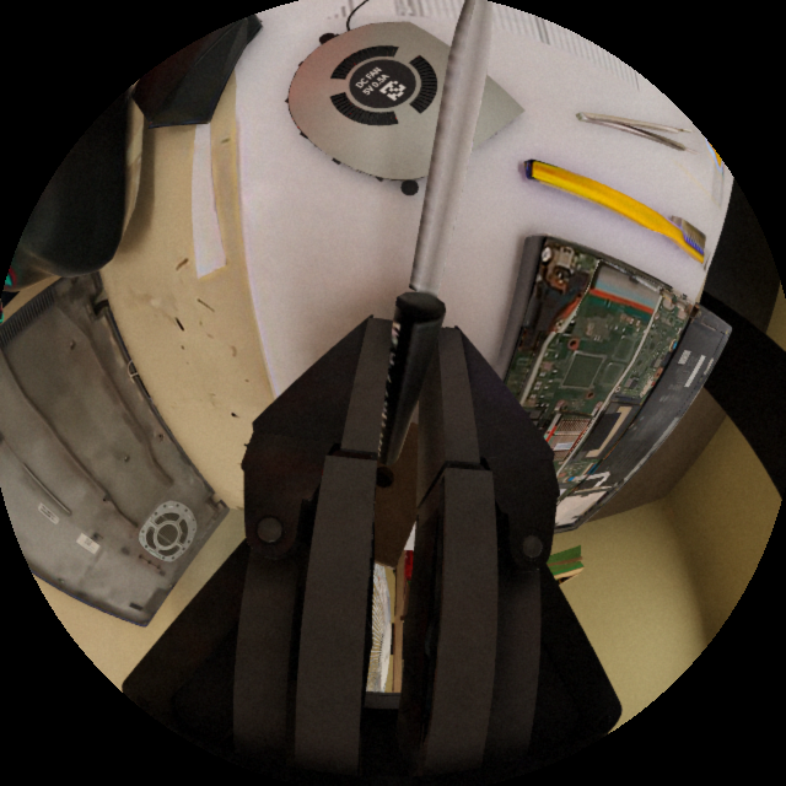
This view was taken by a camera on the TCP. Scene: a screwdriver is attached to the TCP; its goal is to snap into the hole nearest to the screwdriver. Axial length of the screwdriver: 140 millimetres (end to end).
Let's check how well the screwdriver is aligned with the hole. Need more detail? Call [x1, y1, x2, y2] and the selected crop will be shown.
[310, 410, 440, 540]
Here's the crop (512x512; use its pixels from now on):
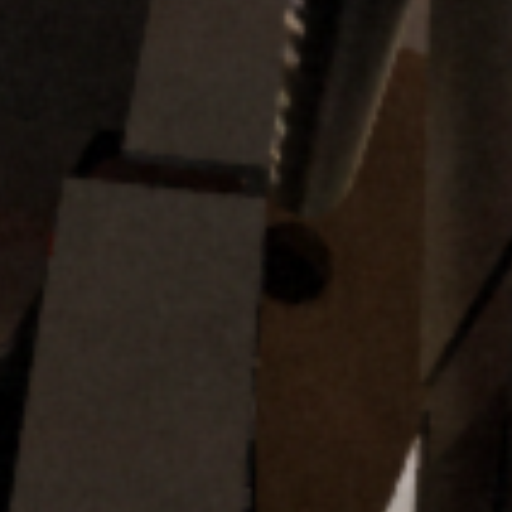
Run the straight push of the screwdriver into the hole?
Yes. It's lined up and straight, so slide it straight in.
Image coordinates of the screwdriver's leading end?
(305, 170)
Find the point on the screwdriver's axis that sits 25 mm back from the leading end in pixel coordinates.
(334, 39)
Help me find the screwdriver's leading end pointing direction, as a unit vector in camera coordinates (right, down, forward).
[-0.11, 0.62, 0.78]
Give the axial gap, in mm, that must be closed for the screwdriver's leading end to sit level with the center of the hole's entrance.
29 mm
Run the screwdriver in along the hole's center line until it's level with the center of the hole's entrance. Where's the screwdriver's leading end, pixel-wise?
(288, 264)
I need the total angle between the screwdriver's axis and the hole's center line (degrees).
2 degrees
